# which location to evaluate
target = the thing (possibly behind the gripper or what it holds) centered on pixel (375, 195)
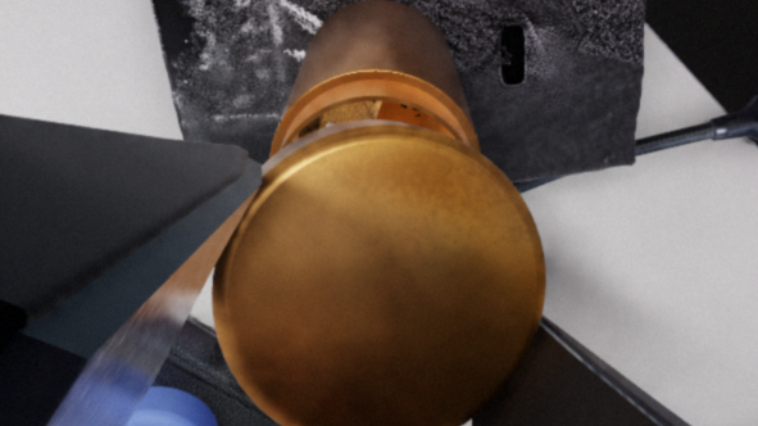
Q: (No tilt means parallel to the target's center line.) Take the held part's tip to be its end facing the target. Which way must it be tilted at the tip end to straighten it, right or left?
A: right
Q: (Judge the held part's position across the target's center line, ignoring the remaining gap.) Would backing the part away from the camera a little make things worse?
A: No
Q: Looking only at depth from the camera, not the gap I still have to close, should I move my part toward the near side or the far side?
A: Toward the far side.
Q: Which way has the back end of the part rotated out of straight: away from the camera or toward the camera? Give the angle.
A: Toward the camera, 18°
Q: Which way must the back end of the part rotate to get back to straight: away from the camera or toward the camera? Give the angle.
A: Away from the camera, 18°
